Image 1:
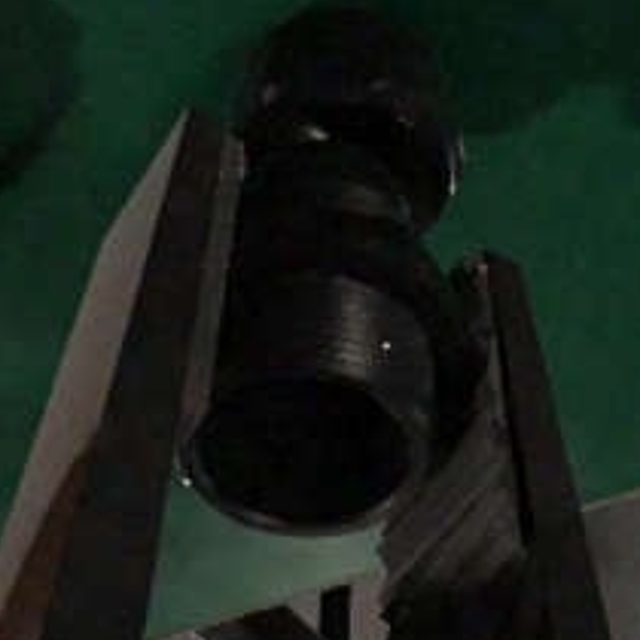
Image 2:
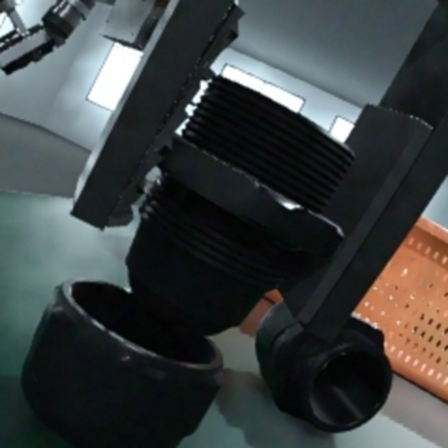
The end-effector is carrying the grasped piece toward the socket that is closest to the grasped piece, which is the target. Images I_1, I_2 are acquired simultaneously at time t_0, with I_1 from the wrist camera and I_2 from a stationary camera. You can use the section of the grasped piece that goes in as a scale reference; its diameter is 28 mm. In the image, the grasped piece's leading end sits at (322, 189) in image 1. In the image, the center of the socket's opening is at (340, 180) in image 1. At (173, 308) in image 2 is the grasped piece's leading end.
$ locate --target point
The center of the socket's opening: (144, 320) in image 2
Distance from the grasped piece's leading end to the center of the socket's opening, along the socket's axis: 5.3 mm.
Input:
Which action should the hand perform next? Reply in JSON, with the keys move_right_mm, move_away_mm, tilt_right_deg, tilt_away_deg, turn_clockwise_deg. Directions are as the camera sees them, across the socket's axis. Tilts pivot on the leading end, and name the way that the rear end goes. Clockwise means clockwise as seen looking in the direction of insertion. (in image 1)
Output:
{"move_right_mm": 2.9, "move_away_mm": 3.2, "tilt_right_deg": 0, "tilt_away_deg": 4, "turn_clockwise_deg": 0}
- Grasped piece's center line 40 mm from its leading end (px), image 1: (305, 414)
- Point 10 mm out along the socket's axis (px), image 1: (337, 228)
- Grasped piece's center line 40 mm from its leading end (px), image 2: (271, 138)
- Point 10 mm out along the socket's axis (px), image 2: (165, 278)
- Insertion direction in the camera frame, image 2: [-0.44, 0.88, 0.19]
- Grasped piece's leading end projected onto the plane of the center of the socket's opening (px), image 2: (162, 330)
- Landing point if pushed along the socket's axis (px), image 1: (323, 165)
